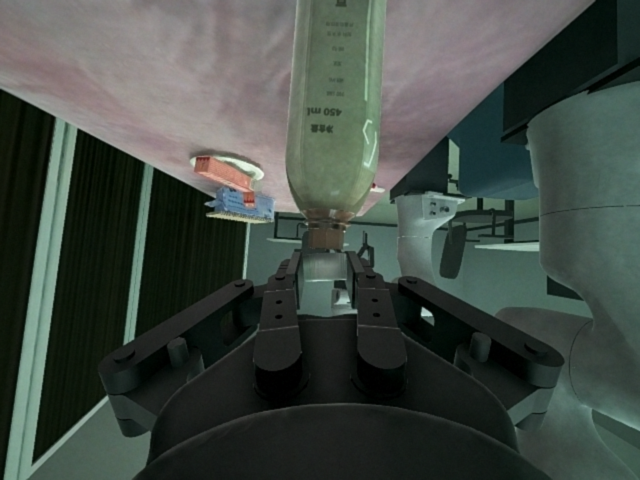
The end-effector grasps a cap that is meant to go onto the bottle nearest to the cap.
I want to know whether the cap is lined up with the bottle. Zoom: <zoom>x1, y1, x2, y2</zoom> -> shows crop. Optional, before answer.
<zoom>270, 200, 370, 300</zoom>
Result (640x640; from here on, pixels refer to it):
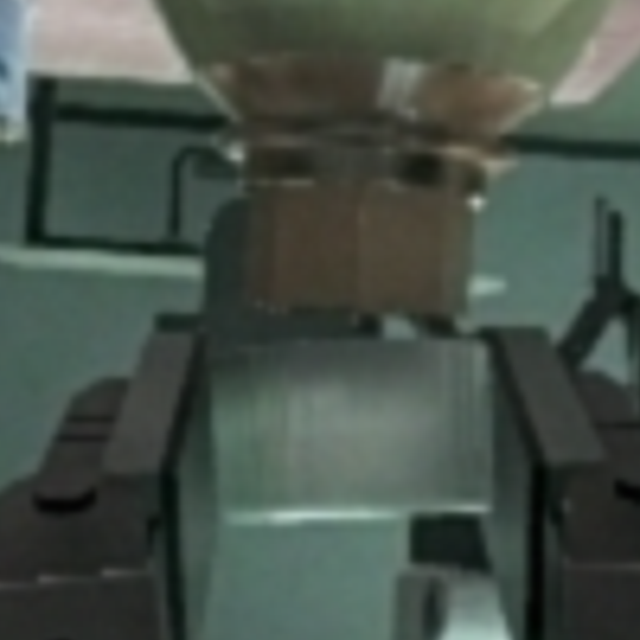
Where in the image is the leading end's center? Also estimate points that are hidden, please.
(349, 354)
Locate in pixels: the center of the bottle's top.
(355, 312)
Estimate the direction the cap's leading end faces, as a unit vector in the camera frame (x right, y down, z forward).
[-0.04, -0.98, 0.18]
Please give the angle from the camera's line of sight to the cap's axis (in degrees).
84
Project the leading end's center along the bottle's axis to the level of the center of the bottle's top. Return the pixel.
(352, 311)
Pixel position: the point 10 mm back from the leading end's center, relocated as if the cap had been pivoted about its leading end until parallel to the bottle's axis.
(343, 452)
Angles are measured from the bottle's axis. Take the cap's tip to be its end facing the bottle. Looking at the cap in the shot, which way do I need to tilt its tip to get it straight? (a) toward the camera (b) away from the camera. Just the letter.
a
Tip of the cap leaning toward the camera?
No
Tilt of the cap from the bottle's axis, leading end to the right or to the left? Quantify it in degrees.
6° left
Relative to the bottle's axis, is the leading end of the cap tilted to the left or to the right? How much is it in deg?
6° left
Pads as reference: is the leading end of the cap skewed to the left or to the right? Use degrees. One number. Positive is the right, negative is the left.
-1
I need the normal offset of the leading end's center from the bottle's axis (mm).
2.3
